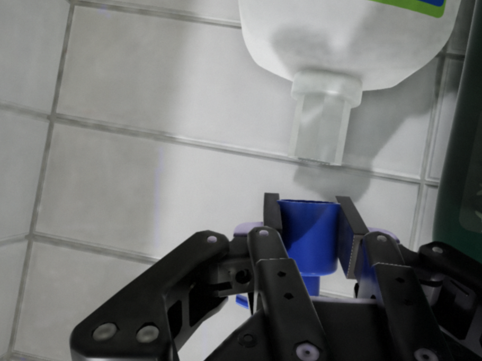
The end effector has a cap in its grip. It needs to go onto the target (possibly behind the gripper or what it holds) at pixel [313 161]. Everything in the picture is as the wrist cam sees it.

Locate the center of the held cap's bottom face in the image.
(307, 201)
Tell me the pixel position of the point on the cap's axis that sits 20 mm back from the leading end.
(306, 244)
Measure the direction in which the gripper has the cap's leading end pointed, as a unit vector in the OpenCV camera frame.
[0.05, -1.00, 0.03]
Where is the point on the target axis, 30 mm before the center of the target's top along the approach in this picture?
(302, 224)
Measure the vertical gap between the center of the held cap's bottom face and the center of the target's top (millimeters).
19
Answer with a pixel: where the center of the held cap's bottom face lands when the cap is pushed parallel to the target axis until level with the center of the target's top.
(314, 161)
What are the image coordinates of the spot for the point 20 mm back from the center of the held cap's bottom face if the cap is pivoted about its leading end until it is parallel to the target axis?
(300, 243)
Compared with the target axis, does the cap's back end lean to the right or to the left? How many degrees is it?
7 deg right
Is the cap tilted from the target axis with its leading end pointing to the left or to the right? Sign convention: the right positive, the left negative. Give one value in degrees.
-7
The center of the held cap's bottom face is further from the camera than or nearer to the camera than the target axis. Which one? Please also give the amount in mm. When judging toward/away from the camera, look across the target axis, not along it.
Unclear from this view: somewhere between 12 mm nearer and 17 mm further. A closer look or another angle would help.
